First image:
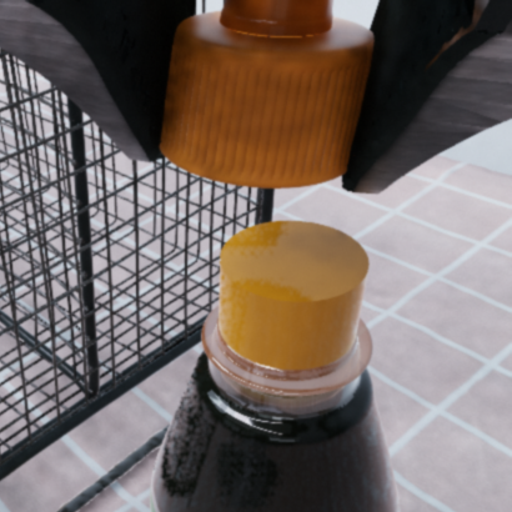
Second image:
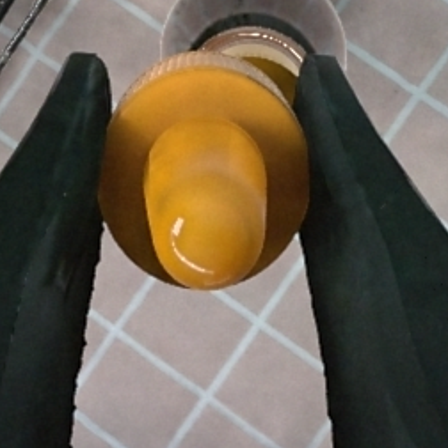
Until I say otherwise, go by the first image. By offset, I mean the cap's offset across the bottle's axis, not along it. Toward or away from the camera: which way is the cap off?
Away from the camera

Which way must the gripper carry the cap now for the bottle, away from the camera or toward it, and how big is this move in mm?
Toward the camera, 1.8 mm.

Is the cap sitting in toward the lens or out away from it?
out

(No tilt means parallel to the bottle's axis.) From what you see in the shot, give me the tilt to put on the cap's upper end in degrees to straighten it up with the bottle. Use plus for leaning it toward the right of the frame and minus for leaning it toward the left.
-6°

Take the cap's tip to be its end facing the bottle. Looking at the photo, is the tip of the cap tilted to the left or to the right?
To the left.

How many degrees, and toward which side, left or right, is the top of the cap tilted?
6 degrees, right

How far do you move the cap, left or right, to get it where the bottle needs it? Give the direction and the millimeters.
7.7 mm right

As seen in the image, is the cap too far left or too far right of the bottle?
Too far left

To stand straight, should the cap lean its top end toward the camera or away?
toward

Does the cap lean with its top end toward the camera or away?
away

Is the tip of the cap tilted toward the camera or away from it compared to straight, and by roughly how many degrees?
Toward the camera, 7°
